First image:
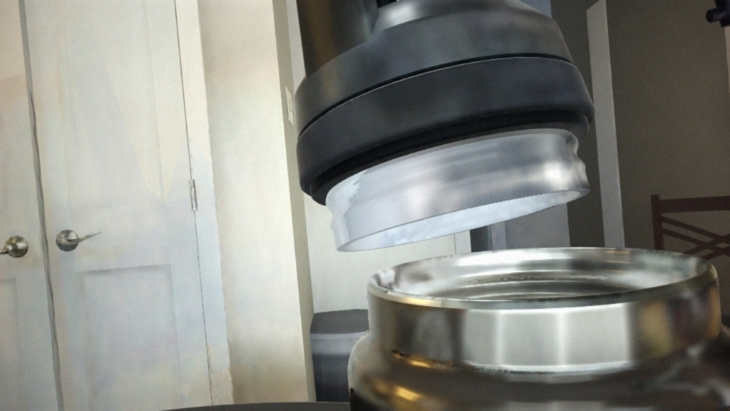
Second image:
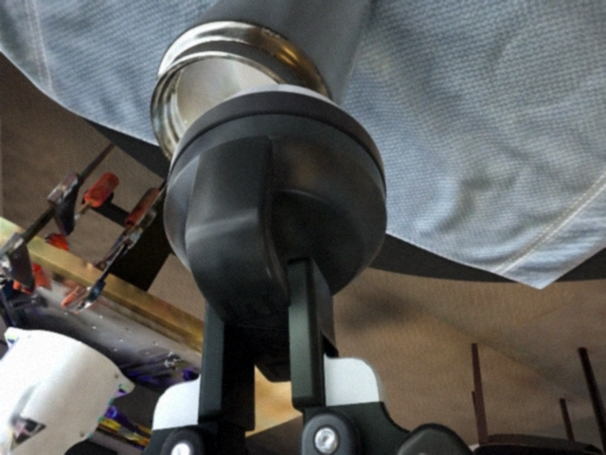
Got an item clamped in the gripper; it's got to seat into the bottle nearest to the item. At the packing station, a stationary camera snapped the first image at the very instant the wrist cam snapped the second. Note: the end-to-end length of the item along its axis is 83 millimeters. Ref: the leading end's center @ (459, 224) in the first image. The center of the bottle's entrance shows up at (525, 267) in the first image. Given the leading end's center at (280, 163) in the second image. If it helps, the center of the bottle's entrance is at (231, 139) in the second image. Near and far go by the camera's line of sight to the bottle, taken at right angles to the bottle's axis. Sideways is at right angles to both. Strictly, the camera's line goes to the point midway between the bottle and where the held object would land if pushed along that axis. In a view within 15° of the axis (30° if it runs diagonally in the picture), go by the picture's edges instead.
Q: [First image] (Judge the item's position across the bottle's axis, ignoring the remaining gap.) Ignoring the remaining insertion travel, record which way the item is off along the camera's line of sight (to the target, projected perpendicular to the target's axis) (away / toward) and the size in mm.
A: Away, 19.2 mm
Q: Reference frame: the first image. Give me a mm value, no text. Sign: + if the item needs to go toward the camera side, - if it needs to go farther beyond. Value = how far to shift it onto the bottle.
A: 19.2
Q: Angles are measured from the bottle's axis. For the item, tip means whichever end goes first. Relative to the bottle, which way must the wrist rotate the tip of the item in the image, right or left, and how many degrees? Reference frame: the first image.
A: Left, 10 degrees
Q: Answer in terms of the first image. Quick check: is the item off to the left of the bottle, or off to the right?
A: It's off to the left.
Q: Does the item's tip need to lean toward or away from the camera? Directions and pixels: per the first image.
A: It needs to lean away from the camera.
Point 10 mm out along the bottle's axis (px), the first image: (521, 223)
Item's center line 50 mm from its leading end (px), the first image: (416, 52)
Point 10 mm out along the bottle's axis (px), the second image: (223, 152)
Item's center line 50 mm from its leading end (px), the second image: (275, 251)
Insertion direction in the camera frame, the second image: [0.21, -0.68, 0.70]
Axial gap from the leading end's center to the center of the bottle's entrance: 9.6 mm
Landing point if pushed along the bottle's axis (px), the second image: (285, 150)
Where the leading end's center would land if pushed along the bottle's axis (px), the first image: (462, 259)
